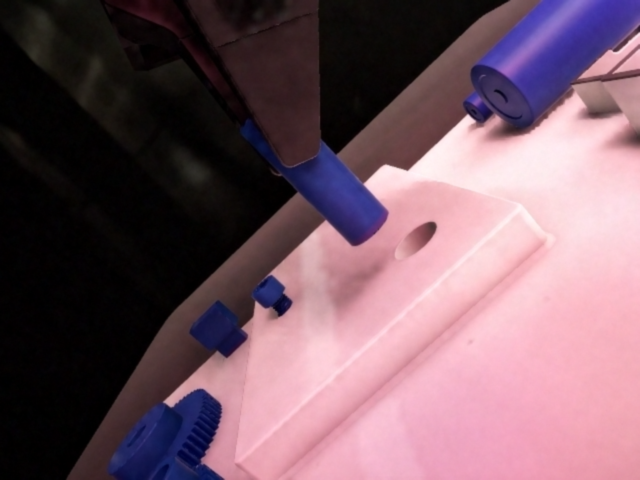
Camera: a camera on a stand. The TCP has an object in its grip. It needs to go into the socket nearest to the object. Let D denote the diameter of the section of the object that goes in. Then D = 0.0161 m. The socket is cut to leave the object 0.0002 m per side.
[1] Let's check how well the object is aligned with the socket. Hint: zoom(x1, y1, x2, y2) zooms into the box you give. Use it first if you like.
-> zoom(280, 150, 500, 370)
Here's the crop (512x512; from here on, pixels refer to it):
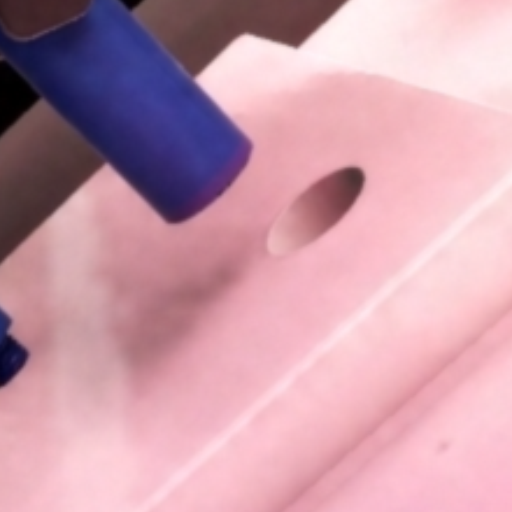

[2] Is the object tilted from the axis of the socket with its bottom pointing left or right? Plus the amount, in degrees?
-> 1 degree right

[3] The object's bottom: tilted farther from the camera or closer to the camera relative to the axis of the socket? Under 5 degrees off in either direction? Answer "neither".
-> neither

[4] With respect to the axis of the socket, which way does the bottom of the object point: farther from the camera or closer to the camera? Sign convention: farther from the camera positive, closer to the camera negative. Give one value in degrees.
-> -2

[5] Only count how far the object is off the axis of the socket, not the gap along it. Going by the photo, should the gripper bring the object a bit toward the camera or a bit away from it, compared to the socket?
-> A bit away from the camera, 3 mm.
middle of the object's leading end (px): (210, 184)
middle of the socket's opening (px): (314, 209)
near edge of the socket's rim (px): (332, 226)
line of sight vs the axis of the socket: 68 degrees
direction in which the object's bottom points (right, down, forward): [0.70, 0.69, 0.20]
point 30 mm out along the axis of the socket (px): (172, 55)
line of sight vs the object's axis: 75 degrees
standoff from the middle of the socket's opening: 14 mm
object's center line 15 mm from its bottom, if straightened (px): (136, 105)
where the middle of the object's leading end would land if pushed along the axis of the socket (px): (276, 253)
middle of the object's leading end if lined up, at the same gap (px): (250, 139)
